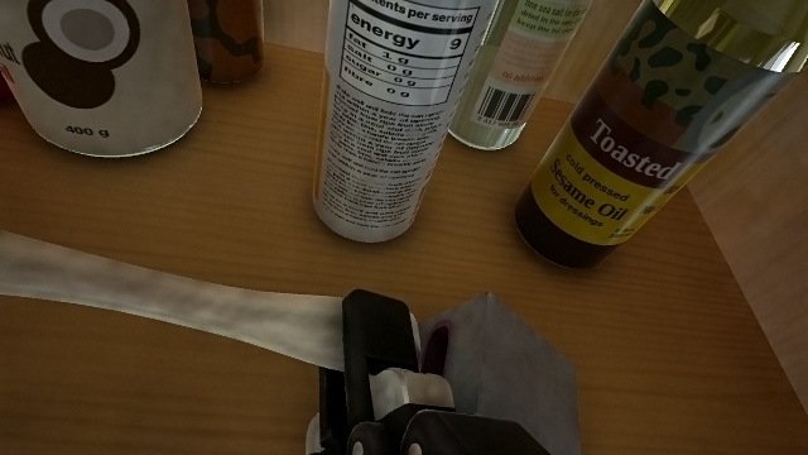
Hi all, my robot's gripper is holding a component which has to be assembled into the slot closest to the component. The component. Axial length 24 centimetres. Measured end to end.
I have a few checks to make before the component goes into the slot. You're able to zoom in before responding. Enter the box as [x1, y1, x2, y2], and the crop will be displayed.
[140, 80, 500, 440]
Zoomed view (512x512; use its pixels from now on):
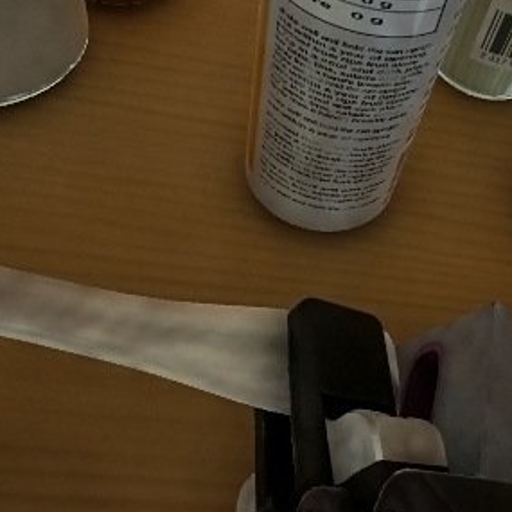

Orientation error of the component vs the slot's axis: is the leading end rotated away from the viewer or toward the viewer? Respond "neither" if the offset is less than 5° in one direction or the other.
away

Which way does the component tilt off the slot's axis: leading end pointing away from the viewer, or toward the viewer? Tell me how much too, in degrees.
away, 11°

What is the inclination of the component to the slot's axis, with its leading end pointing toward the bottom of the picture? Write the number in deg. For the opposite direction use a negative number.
-21

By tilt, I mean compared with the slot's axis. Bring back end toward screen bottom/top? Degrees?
Toward screen top, 21°

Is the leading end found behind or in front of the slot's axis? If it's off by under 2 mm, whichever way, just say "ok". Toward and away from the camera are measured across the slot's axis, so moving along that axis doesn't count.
behind

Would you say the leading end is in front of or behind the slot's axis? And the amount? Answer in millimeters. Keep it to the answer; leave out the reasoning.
behind, 5 mm

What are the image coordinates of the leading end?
(389, 377)

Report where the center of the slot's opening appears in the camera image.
(419, 394)

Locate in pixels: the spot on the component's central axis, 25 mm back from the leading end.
(295, 363)

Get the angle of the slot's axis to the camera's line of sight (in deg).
56°

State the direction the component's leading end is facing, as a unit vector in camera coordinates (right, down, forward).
[0.78, 0.26, 0.56]

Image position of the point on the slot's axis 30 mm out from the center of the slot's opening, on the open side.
(319, 321)

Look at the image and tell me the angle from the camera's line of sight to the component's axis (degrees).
51°

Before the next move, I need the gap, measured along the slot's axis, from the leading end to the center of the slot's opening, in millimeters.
6 mm

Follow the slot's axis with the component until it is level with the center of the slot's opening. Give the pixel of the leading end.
(406, 390)

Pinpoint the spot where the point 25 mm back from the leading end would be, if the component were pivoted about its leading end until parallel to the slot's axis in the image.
(306, 317)
